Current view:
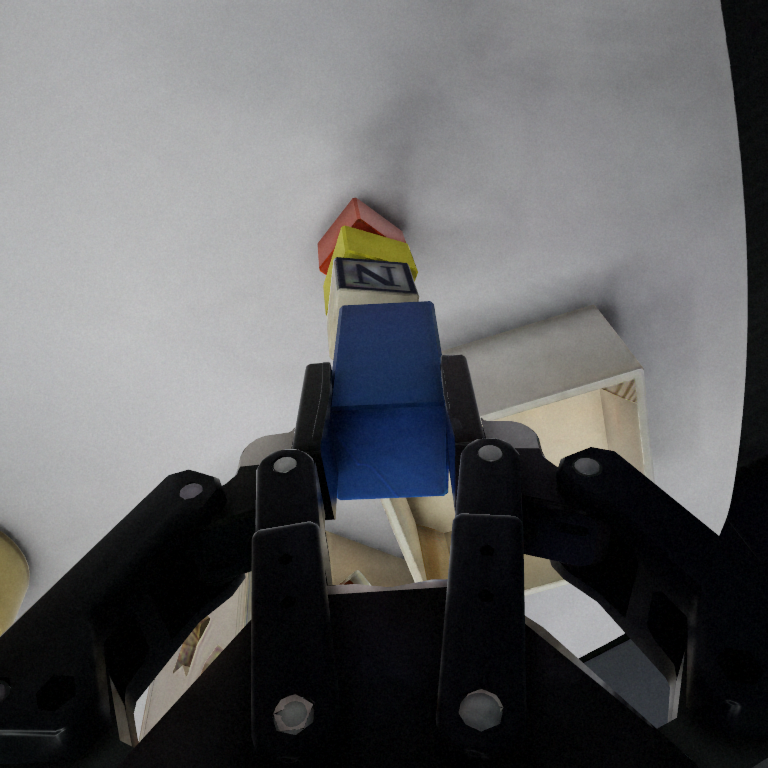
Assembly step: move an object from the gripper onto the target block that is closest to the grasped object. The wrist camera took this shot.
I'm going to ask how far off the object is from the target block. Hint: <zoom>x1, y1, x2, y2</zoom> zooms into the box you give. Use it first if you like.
<zoom>210, 160, 600, 550</zoom>
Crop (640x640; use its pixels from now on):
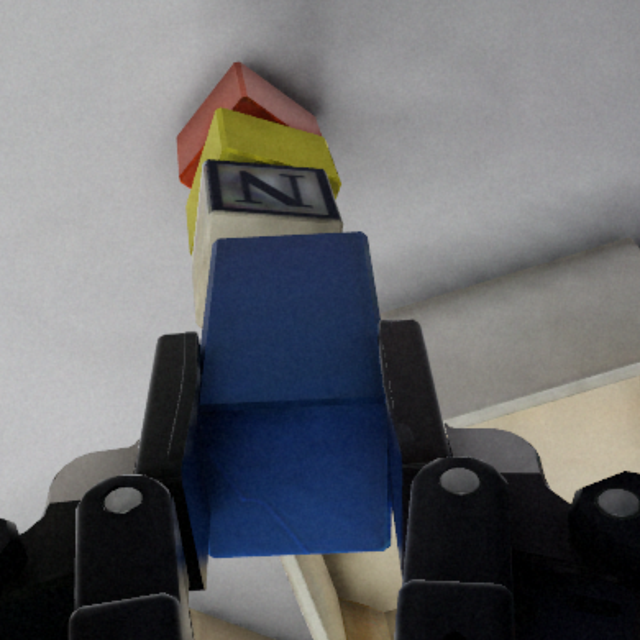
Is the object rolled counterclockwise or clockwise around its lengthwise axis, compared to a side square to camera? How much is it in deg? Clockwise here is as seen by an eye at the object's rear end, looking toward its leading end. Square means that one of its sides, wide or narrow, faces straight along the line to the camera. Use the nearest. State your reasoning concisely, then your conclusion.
Across its leading end, its midline runs from (216, 305) to (368, 298)
Square to the camera, that would run from (216, 303) to (368, 300)
So it's rolled about 2° counterclockwise
Answer: 2° counterclockwise
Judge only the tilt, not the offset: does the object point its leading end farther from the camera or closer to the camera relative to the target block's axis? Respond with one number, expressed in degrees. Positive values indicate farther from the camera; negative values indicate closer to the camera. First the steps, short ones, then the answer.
Leading end at (292, 301)
50 mm back along its center line: (294, 452)
If it were straight, that would be at (327, 460)
The difference has a component of 13.3 px closer to the camera
At about 4.98 px/mm, that's 13.3 / 4.98 = 2.7 mm
Its rear end leans asin(2.7 / 50) = 3° that way, so its leading end points farther from the camera
Answer: +3
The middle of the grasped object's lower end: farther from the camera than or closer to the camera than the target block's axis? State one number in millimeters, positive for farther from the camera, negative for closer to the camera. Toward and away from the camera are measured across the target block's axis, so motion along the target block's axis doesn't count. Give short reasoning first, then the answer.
Leading end at (292, 301), target block at (268, 276)
Gap along the axis ≈ 30.8 mm
Pushed straight on, it lands at (276, 230)
Its miss has a component of 43.4 px closer to the camera
Scale that way ≈ 4.04 px/mm
Offset = 43.4 / 4.04 = 10.7 mm
Answer: -10.7
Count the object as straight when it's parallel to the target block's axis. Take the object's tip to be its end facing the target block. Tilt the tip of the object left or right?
Left
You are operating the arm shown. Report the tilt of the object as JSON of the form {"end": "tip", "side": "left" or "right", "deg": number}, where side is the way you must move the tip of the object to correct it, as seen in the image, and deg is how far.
{"end": "tip", "side": "left", "deg": 5}
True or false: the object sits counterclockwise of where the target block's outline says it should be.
True.
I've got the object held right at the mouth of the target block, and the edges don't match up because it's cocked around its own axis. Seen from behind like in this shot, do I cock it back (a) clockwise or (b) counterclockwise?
a
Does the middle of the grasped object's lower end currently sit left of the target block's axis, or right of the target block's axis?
right
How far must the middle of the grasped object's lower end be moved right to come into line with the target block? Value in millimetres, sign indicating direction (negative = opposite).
-3.7
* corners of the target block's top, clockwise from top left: (209, 209), (345, 221), (323, 337), (195, 329)
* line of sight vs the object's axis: 28°
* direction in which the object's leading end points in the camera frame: [0.00, -0.52, 0.85]
